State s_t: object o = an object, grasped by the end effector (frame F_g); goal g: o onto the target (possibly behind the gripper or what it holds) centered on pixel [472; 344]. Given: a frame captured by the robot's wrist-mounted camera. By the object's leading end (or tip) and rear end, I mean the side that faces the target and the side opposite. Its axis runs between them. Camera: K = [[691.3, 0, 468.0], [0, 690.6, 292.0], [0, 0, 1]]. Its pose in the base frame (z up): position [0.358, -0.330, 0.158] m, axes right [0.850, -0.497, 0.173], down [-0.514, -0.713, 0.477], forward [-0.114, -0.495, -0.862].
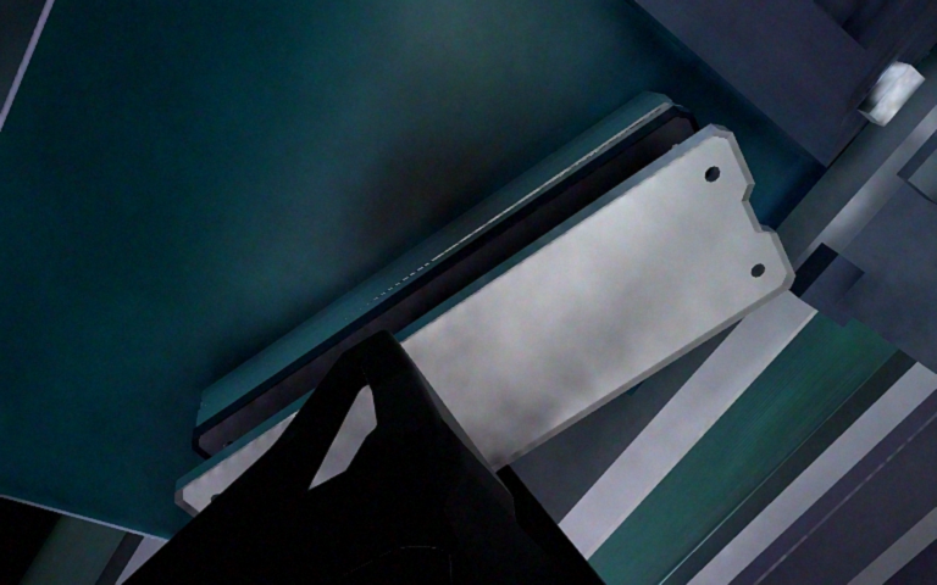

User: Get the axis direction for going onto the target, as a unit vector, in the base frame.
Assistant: [0.00, 0.00, -1.00]

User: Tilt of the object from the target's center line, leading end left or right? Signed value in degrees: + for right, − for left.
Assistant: -1

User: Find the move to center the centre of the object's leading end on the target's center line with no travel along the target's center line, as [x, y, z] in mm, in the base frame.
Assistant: [-0.2, -0.8, 0.0]

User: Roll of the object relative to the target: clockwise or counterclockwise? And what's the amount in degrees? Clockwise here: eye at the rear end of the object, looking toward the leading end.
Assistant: 0 degrees

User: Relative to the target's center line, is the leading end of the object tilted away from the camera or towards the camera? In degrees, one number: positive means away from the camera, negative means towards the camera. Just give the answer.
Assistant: 2

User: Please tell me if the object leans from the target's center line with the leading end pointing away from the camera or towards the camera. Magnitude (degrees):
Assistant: 2 degrees away

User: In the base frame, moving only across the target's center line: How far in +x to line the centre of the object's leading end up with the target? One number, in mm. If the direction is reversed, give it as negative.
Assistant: 0

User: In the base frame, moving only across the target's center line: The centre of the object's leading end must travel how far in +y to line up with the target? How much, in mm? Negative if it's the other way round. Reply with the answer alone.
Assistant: -1

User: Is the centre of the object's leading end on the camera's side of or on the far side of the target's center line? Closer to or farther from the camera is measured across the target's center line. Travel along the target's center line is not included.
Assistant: Camera's side
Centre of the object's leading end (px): x=483, y=379
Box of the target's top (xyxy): [183, 101, 757, 535]
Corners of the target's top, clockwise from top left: x=183, y=441, x=688, y=101, x=757, y=250, x=303, y=535
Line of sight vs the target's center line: 35 degrees
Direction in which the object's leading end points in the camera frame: [-0.18, -0.45, 0.87]
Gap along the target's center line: 18 mm
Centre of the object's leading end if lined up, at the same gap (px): x=484, y=381
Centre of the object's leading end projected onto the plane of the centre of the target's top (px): x=471, y=342
